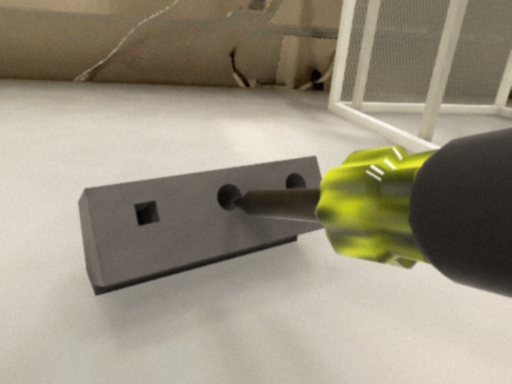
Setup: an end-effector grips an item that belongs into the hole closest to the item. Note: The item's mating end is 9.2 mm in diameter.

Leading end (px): (234, 202)
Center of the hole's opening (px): (229, 197)
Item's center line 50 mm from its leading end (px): (317, 205)
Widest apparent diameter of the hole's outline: 28 px
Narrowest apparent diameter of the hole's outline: 24 px
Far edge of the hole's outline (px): (241, 193)
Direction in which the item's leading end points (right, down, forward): [-0.50, 0.01, 0.87]
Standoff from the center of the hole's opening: 1.3 mm
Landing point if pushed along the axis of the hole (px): (232, 202)

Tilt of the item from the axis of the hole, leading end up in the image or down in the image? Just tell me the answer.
Up

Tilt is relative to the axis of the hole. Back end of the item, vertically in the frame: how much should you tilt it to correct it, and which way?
9.9°, up
